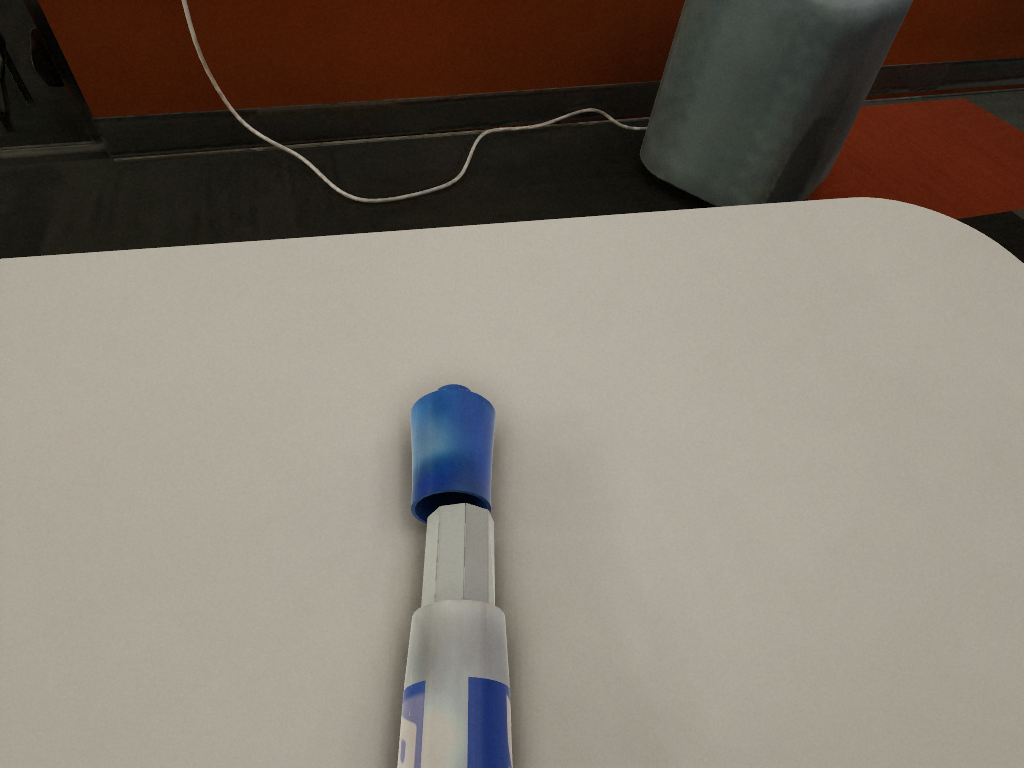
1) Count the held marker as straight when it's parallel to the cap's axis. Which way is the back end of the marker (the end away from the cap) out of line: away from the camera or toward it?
Toward it
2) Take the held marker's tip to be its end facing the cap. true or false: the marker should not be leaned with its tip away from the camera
true
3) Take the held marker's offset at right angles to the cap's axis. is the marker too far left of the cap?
no
